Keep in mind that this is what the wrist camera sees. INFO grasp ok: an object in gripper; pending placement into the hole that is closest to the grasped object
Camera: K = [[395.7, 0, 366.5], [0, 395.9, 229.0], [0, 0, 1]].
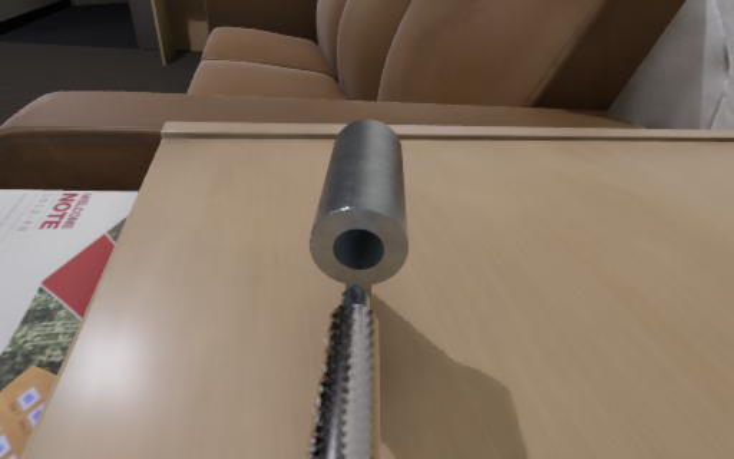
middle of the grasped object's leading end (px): (355, 286)
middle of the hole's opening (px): (358, 250)
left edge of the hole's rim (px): (332, 247)
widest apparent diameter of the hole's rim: 52 px
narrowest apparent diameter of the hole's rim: 40 px
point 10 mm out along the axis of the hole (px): (355, 283)
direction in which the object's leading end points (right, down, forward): [0.02, -0.45, 0.89]
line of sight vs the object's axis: 35°
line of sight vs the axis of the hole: 39°
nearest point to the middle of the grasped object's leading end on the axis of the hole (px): (357, 266)
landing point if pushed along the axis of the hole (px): (357, 269)
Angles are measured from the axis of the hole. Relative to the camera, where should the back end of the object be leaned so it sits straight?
Away from the camera
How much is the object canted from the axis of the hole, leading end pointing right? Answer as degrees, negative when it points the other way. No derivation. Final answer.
-1
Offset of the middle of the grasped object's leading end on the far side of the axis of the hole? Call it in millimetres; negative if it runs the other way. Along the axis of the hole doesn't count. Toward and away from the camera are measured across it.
5
